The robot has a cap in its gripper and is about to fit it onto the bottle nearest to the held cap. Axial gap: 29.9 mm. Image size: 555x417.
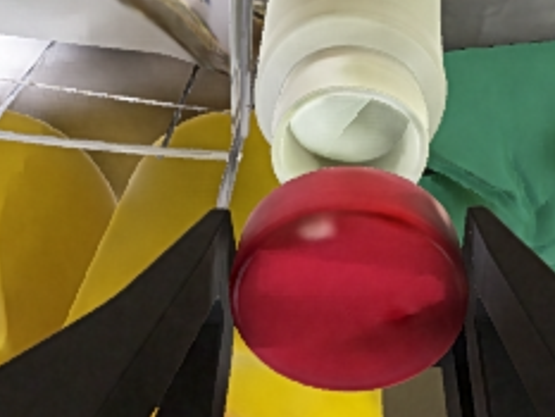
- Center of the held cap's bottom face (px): (349, 263)
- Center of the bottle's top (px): (349, 155)
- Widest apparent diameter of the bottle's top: 159 px
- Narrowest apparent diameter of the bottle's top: 129 px
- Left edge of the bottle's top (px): (269, 154)
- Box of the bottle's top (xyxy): [270, 86, 429, 216]
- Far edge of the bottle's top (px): (349, 216)
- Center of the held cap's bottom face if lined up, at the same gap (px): (349, 254)
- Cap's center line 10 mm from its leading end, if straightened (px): (349, 305)
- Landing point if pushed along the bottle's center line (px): (349, 164)

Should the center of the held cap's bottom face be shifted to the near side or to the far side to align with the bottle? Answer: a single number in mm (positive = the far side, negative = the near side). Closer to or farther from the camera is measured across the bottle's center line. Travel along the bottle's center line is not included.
-2.2

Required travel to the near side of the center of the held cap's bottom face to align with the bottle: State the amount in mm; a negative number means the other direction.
2.2

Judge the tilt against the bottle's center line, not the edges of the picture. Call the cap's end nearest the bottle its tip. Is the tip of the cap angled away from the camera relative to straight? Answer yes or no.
yes

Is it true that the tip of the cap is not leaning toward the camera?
Yes
